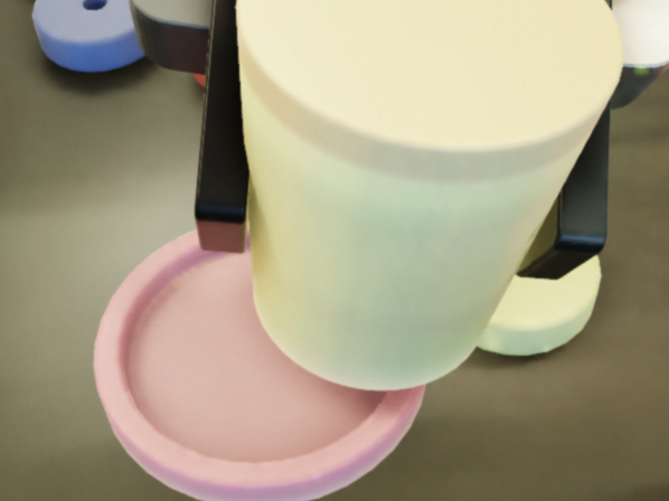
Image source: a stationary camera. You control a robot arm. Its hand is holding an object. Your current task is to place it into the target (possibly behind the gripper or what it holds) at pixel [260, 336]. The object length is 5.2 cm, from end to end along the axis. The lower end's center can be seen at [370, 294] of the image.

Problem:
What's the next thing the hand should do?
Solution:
Tilt the object's upper end 8° left, pivoting on its lower end. Move the object 18.0 mm left and 3.6 mm closer to the camera. Then slide it straight in.
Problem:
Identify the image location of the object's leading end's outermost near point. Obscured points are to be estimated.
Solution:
[380, 392]
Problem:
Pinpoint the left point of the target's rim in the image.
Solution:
[118, 345]
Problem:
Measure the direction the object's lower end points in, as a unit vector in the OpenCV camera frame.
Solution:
[-0.08, 0.60, 0.79]
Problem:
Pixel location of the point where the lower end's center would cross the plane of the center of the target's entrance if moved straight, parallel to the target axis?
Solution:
[370, 311]
